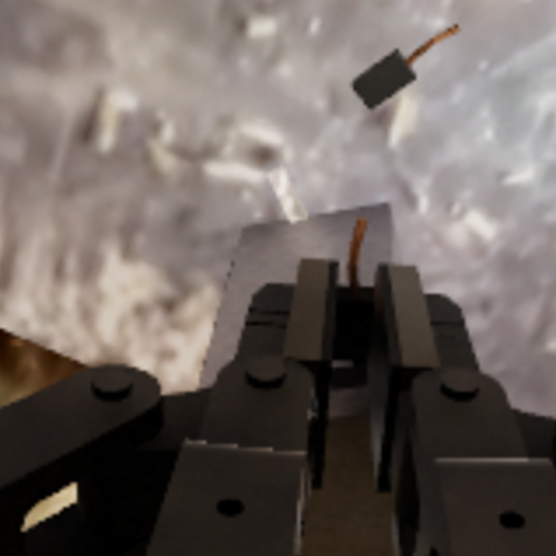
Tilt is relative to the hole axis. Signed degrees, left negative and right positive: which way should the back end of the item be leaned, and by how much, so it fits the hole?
-15°

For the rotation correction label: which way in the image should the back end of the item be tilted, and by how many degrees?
Left, 15°

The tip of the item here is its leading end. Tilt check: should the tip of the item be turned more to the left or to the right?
right

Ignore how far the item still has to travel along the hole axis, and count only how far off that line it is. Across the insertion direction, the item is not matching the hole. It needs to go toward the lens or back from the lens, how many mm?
Toward the lens, 3 mm.

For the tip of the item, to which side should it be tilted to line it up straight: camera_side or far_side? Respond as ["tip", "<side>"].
["tip", "camera_side"]
